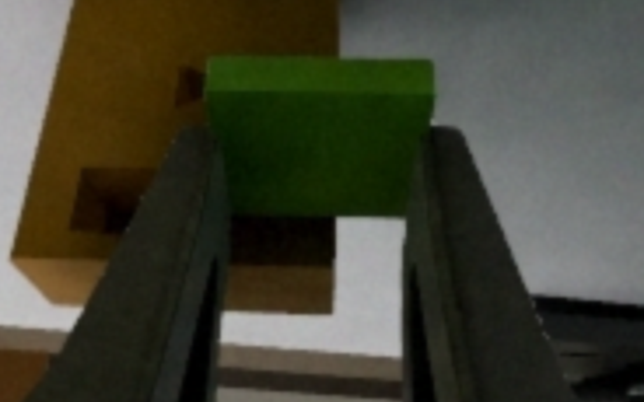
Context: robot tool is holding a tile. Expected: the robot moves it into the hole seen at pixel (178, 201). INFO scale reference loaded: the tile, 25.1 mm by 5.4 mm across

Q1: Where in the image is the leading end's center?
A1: [316, 200]
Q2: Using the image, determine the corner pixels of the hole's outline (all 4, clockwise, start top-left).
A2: [81, 166], [285, 171], [281, 238], [68, 232]
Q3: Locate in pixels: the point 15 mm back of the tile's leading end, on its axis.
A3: [318, 131]
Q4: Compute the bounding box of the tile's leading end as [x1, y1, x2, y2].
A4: [223, 182, 411, 220]
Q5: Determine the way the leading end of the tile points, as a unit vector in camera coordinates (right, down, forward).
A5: [0.03, 0.60, 0.80]
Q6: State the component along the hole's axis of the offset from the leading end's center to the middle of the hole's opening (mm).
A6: 4.0
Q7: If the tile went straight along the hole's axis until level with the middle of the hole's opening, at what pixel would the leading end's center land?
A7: [317, 213]
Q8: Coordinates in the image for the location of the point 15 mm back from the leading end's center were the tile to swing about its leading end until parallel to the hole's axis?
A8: [315, 144]
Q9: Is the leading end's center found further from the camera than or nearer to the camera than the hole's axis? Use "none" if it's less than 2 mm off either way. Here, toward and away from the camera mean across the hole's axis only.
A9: Nearer
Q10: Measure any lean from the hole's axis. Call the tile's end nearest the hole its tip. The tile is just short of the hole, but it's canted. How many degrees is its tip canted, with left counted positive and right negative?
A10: +3°
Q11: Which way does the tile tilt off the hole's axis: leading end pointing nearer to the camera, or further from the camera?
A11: Nearer
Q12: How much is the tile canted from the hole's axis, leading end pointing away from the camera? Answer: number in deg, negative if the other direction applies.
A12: -7
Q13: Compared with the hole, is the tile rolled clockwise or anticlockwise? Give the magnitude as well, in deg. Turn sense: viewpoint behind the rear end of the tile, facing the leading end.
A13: 1° anticlockwise
